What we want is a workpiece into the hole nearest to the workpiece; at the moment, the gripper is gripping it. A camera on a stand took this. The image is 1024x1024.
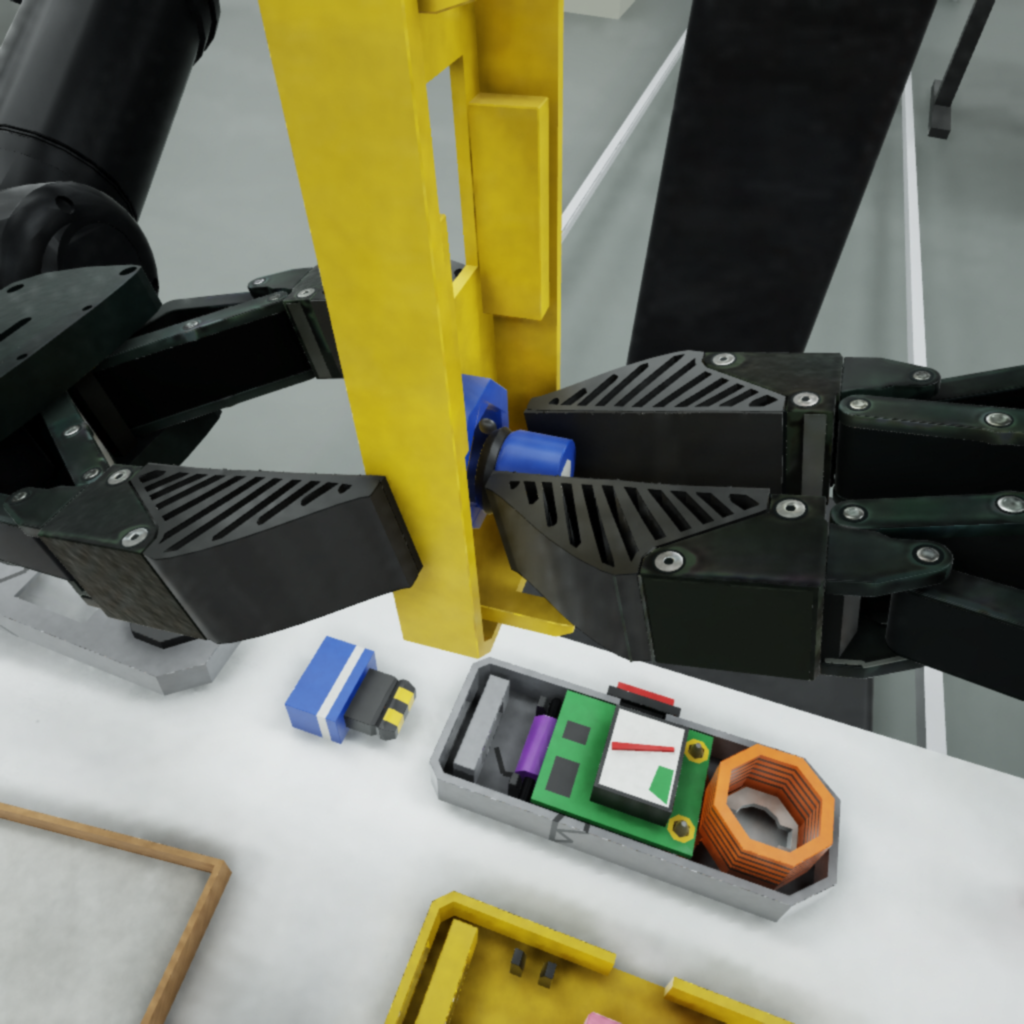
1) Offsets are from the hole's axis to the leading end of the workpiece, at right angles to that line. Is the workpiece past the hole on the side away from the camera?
Yes
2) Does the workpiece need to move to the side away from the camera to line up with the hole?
No
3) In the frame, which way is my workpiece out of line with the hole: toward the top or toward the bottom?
bottom
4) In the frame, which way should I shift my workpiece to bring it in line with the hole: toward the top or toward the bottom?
top
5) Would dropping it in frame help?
No
